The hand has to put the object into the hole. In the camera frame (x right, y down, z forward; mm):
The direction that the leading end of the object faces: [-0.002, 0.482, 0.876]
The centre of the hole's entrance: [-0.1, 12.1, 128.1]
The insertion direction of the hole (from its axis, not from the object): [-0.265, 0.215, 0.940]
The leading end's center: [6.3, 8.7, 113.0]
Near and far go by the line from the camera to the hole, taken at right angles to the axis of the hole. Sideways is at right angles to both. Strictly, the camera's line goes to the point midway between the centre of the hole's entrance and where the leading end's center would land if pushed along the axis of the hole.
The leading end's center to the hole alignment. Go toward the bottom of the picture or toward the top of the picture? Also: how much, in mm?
Up, 1.0 mm
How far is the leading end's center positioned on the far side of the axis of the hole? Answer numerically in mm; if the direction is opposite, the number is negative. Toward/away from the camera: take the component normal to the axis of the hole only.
+1.8
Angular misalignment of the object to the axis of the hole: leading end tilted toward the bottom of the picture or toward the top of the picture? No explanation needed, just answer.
Down
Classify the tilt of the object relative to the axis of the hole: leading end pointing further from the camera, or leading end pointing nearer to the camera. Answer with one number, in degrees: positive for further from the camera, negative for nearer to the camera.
+7
